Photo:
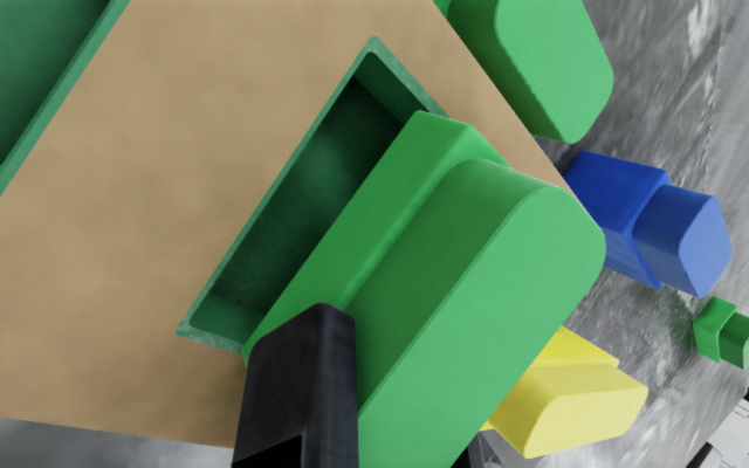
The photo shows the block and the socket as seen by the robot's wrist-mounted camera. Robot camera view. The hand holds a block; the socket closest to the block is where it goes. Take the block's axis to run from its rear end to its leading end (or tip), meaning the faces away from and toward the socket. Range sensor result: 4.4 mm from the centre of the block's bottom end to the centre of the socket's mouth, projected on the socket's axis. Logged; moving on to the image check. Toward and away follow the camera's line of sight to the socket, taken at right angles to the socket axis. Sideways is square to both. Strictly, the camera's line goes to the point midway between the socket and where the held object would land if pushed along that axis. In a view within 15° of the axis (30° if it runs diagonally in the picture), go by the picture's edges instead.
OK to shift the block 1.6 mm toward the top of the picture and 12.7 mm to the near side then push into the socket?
Not yet. Swing the block's rear end 5° toward the top of the picture and 5° to the far side, pivoting on its leading end. Then make that move, and guide it straight in.
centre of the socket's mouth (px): (336, 223)
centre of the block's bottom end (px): (377, 264)
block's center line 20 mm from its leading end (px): (423, 309)
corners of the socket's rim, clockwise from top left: (370, 48), (458, 142), (309, 364), (185, 325)
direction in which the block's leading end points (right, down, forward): [-0.42, -0.38, 0.82]
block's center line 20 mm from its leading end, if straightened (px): (433, 307)
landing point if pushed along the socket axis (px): (367, 256)
